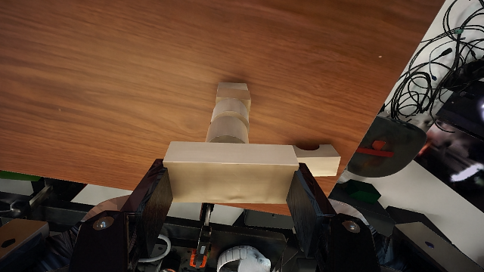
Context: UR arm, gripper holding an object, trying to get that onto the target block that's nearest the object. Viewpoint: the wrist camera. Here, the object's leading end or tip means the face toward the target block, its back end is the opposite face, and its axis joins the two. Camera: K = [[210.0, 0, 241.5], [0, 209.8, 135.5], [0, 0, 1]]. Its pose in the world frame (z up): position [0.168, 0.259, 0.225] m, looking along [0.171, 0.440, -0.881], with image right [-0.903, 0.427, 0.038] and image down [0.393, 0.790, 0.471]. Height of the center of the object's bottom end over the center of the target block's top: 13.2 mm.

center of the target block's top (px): [226, 156]
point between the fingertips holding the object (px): [231, 172]
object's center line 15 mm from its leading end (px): [231, 185]
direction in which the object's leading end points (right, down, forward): [-0.03, -0.60, 0.80]
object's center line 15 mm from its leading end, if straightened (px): [231, 182]
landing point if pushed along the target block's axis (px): [231, 150]
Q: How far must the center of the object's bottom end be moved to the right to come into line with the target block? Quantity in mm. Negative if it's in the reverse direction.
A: -2.8
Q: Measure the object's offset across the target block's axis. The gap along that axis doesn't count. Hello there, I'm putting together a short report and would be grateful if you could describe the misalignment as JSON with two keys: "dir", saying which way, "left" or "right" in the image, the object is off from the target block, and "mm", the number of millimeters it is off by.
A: {"dir": "right", "mm": 2.8}
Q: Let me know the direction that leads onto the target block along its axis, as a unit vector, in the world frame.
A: [0.00, 0.00, -1.00]
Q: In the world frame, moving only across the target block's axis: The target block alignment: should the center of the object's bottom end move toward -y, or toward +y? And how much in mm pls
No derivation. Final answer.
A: +y, 2.6 mm
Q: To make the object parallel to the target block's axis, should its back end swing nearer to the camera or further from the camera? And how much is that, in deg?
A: nearer, 8 deg
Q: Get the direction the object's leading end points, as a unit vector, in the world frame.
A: [-0.07, -0.13, -0.99]
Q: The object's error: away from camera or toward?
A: Toward the camera.
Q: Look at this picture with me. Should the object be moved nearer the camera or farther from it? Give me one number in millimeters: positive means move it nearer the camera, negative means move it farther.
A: -4.4 mm
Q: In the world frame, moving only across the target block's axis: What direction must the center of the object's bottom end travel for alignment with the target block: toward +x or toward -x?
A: +x
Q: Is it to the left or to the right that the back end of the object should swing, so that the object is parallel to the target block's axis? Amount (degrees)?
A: 0 deg
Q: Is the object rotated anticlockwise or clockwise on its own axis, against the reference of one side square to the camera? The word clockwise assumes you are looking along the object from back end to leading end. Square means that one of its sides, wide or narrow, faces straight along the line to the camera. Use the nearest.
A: clockwise
